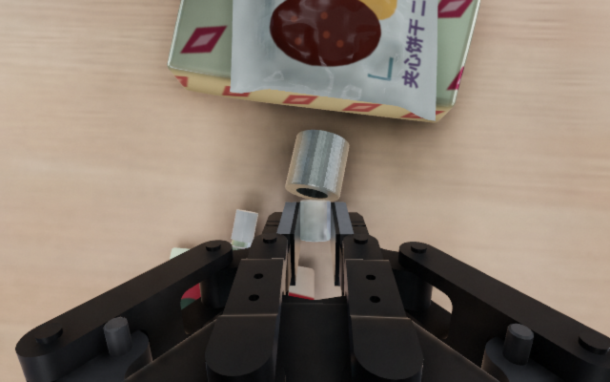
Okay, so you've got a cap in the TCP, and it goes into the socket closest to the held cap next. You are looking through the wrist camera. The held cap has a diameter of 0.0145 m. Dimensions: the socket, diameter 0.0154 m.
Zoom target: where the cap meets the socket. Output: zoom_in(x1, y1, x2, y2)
zoom_in(250, 170, 350, 270)
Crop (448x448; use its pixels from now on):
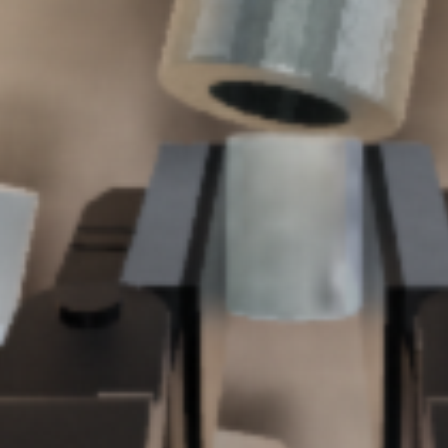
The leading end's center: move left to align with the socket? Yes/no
yes
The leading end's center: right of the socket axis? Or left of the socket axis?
right
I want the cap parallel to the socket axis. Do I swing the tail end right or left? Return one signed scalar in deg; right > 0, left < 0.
-11
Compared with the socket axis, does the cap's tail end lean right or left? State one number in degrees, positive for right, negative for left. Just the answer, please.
11
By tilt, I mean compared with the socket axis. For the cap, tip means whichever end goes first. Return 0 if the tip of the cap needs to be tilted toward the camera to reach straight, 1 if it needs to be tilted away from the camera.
1
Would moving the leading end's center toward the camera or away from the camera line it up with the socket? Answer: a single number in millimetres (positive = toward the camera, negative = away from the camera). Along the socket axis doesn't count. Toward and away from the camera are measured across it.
-1.7
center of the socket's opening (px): (278, 104)
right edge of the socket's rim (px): (350, 119)
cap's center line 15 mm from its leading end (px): (292, 277)
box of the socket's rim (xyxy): [207, 80, 350, 126]
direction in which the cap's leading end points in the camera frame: [0.01, -1.00, 0.00]
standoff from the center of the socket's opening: 3.4 mm
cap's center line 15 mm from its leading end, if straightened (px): (265, 274)
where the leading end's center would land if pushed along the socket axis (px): (300, 104)
